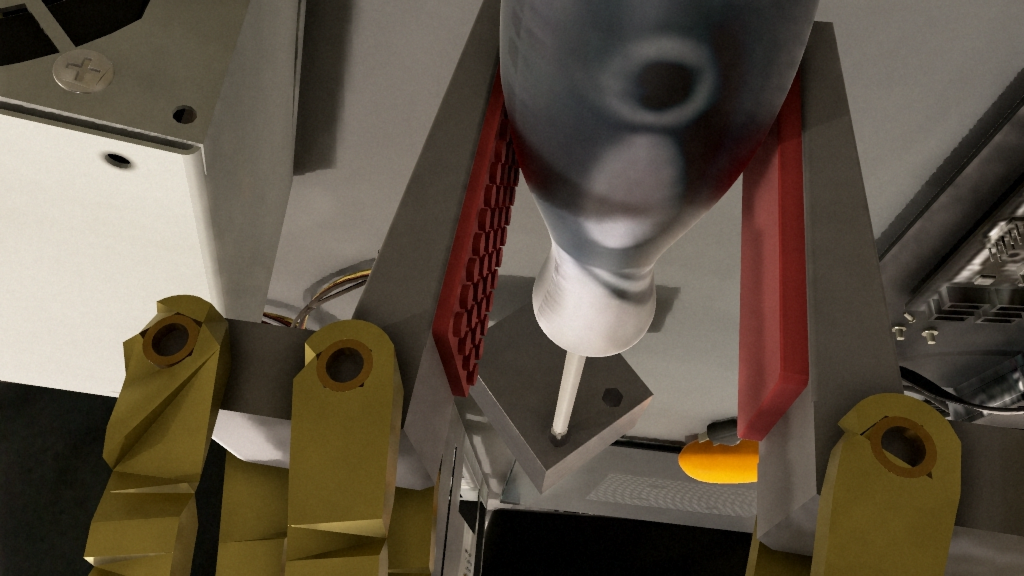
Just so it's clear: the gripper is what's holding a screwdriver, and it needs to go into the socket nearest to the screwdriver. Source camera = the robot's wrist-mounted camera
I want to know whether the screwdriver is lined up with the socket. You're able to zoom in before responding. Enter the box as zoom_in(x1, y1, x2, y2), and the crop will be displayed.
zoom_in(510, 380, 610, 480)
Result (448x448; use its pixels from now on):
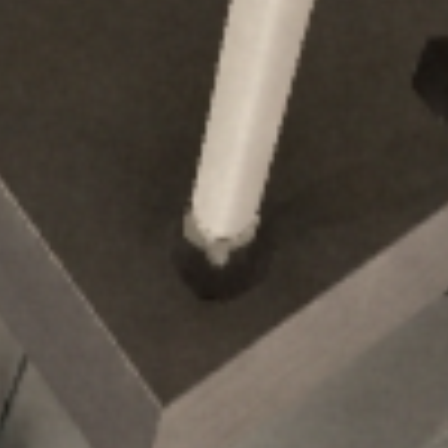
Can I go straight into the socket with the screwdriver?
Yes. It's lined up and straight, so guide it straight in.
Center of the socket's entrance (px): (219,246)
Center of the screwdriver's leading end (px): (214,246)
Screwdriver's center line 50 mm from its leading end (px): (251,75)
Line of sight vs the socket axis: 15°
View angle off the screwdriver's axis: 15°
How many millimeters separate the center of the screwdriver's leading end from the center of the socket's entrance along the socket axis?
Unclear when looking along the axis: roughly 0 to 20 mm. A side view would help.
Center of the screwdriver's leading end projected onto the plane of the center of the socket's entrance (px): (214,247)
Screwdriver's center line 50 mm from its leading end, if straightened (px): (256,76)
